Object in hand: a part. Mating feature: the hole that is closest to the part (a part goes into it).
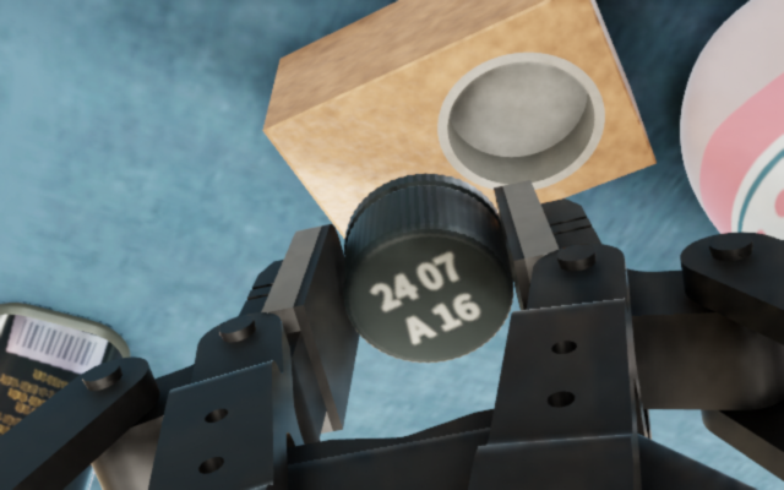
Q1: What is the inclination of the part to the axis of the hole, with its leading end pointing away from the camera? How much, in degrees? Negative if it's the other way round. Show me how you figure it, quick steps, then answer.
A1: Leading end at [424, 244]
10 mm back along its center line: [427, 273]
If it were straight, that would be at [425, 280]
The difference has a component of 6.3 px closer to the camera
At about 3.94 px/mm, that's 6.3 / 3.94 = 1.6 mm
Its rear end leans asin(1.6 / 10) = 9° that way, so its leading end points farther from the camera
Answer: 9

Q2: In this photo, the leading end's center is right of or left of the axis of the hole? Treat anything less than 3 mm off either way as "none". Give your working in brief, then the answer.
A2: Leading end at [424, 244], hole at [520, 126]
Gap along the axis ≈ 39.8 mm
Pushed straight in, it lands at [424, 128]
Its miss has a component of 96.3 px left
Scale that way ≈ 4.42 px/mm
Offset = 96.3 / 4.42 = 21.8 mm
Answer: Left
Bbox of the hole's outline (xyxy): [447, 61, 594, 184]
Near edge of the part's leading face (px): [415, 173]
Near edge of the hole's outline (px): [518, 62]
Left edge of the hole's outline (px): [447, 133]
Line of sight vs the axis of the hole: 34°
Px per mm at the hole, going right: 4.5
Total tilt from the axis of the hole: 10°
